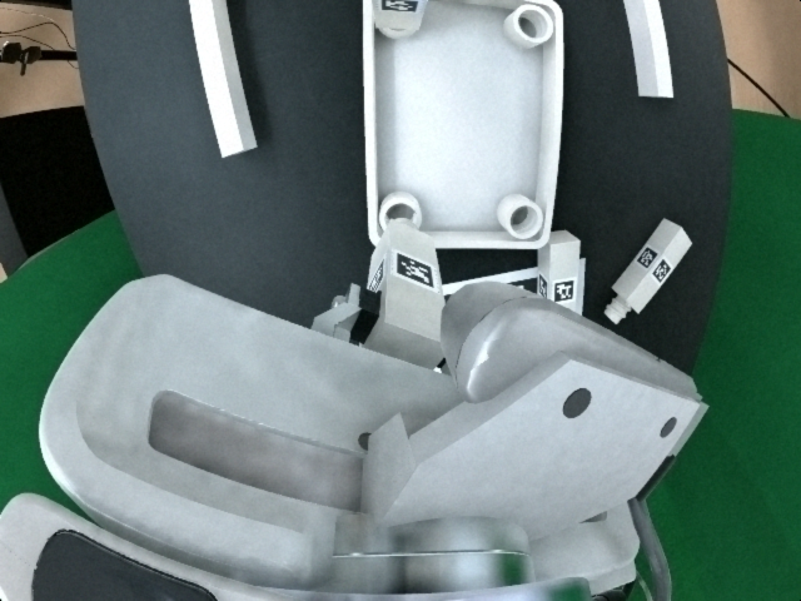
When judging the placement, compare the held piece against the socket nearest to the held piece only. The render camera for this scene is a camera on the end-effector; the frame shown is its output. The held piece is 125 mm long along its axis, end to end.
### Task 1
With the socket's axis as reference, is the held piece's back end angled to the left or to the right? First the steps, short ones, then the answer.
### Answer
Leading end at (401, 230)
50 mm back along its center line: (402, 265)
If it were straight, that would be at (404, 255)
The difference has a component of 2.8 px to the left
At about 1.72 px/mm, that's 2.8 / 1.72 = 1.6 mm
Its back end leans asin(1.6 / 50) = 2° that way, so its leading end points to the right
Answer: Left
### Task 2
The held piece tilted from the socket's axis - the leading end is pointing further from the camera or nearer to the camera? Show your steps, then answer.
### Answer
Leading end at (401, 230)
50 mm back along its center line: (402, 265)
If it were straight, that would be at (404, 255)
The difference has a component of 10.1 px further from the camera
At about 1.59 px/mm, that's 10.1 / 1.59 = 6.4 mm
Its back end leans asin(6.4 / 50) = 7° that way, so its leading end points nearer to the camera
Answer: Nearer
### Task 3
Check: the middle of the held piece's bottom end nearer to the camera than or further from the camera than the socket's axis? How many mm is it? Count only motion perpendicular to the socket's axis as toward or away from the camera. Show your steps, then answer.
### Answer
Leading end at (401, 230), socket at (400, 218)
Gap along the axis ≈ 20.3 mm
Pushed straight in, it lands at (401, 222)
Its miss has a component of 3.6 px further from the camera
Scale that way ≈ 1.25 px/mm
Offset = 3.6 / 1.25 = 2.9 mm
Answer: 2.9 mm further
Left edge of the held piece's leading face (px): (387, 231)
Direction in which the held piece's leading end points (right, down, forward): [0.00, -0.59, 0.81]
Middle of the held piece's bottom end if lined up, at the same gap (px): (401, 226)
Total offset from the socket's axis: 2.9 mm
